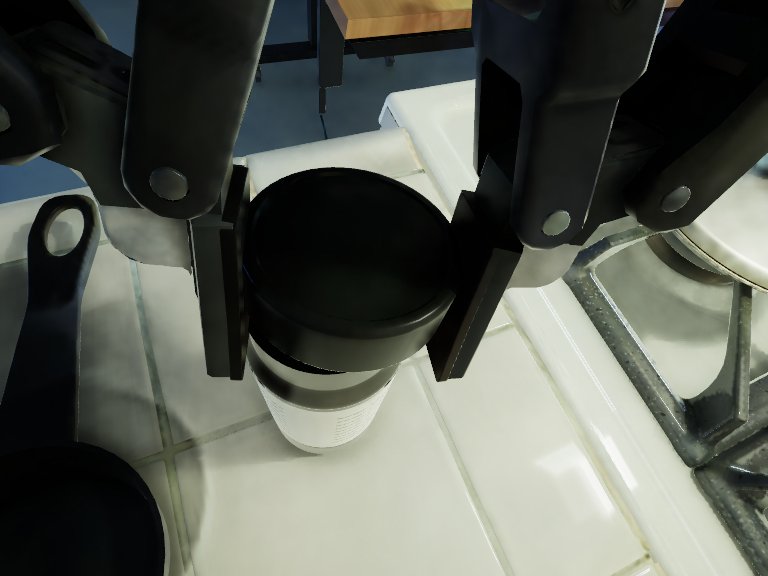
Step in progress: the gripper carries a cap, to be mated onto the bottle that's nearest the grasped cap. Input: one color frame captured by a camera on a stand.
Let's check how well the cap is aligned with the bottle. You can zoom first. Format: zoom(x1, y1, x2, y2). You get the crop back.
zoom(50, 160, 460, 570)
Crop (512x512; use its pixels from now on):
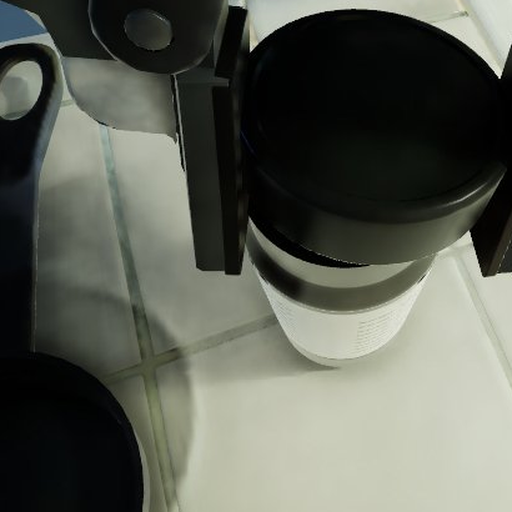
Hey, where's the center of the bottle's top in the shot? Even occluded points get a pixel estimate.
(347, 164)
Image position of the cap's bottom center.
(370, 150)
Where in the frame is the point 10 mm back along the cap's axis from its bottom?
(378, 112)
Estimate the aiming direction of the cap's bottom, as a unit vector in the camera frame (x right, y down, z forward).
[-0.20, 0.60, 0.77]
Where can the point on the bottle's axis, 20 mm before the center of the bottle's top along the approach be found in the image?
(349, 103)
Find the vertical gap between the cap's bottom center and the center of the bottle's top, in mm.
7 mm
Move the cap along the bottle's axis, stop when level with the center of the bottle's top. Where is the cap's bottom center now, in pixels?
(368, 168)
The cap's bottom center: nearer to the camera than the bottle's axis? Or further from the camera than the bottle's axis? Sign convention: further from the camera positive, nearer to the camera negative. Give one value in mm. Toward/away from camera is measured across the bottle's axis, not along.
0
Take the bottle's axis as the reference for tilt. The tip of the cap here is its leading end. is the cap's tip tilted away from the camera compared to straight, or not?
no
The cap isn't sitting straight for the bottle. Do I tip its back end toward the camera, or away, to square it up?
Toward
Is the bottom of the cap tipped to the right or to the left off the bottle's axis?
Left
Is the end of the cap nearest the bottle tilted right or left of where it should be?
left
